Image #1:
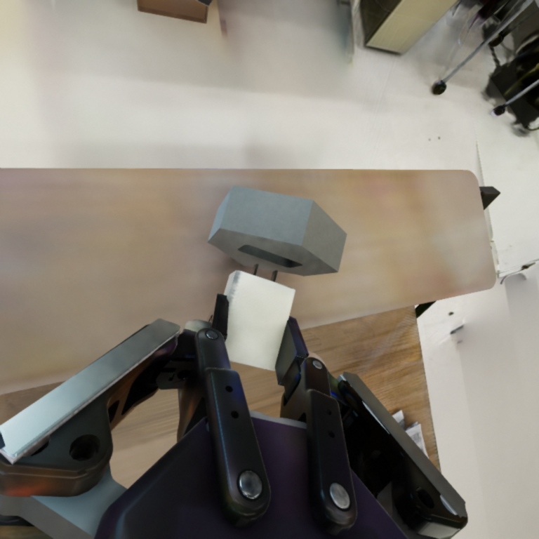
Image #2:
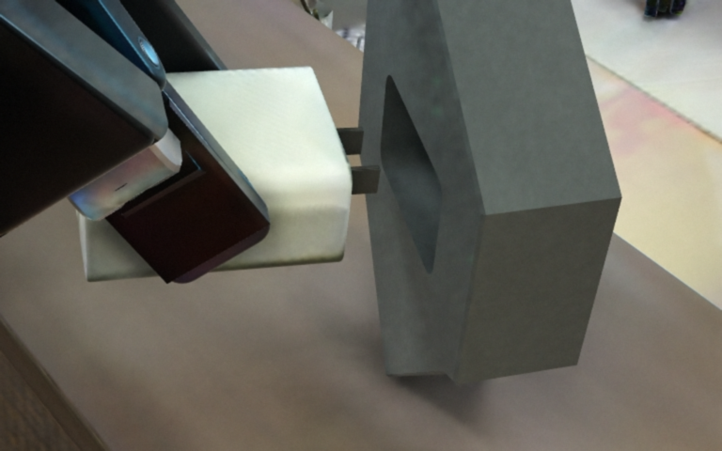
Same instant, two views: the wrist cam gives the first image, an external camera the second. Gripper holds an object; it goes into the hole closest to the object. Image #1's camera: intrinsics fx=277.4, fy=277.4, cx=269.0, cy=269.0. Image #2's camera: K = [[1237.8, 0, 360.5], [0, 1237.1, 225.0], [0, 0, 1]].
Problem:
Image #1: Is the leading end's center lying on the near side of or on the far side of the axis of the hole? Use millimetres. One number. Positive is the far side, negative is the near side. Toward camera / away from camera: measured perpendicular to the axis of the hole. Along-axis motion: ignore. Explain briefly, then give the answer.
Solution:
Image #1: leading end at (266, 267), hole at (269, 257)
Image #2: leading end at (370, 159), hole at (408, 172)
Let g be the gap along the axis, d the offset away from image #1's camera, and s the offset to the right in image #1
s ≈ -0.3 mm
In image #1 it looks 6.8 mm out along the axis: 0.98 g + 0.22 d = 6.8
In image #2 it looks -3.5 mm across the axis (down is positive): 0.92 d + 0.4 s = -3.5
Solving: g = 7.8 mm, d = -3.7 mm
So: -3.7

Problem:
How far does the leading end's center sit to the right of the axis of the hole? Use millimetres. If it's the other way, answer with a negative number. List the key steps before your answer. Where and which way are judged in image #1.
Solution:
Leading end at (266, 267), hole at (269, 257)
Gap along the axis ≈ 7.8 mm
Pushed straight in, it lands at (269, 255)
Its miss has a component of 0.5 px left
Scale that way ≈ 1.6 px/mm
Offset = 0.5 / 1.6 = 0.3 mm
So: -0.3

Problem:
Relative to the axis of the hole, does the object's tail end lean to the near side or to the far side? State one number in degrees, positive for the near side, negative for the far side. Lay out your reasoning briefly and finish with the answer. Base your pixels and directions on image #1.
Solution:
If it were straight, the object would be seen about 80° from end-on
It's seen about 77° from end-on
Its tail end leans 80 - 77 = 3° to the near side, so its leading end points to the far side
So: 3

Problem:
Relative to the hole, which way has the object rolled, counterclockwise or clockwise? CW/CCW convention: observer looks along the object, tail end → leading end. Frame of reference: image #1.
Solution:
counterclockwise
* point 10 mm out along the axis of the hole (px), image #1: (265, 272)
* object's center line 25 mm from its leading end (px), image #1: (255, 307)
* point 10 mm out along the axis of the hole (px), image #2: (360, 178)
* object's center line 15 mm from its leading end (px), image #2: (295, 164)
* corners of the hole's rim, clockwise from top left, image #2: (387, 67), (444, 189), (431, 283), (379, 158)
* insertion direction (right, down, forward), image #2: [0.97, -0.13, 0.22]
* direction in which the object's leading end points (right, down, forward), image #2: [0.96, -0.08, 0.25]
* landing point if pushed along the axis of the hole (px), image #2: (408, 155)

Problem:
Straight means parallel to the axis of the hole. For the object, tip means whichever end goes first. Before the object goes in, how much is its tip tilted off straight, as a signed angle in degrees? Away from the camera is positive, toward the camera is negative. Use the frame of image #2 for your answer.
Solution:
+2°

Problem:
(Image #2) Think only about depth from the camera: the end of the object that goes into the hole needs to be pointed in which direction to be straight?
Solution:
Toward the camera
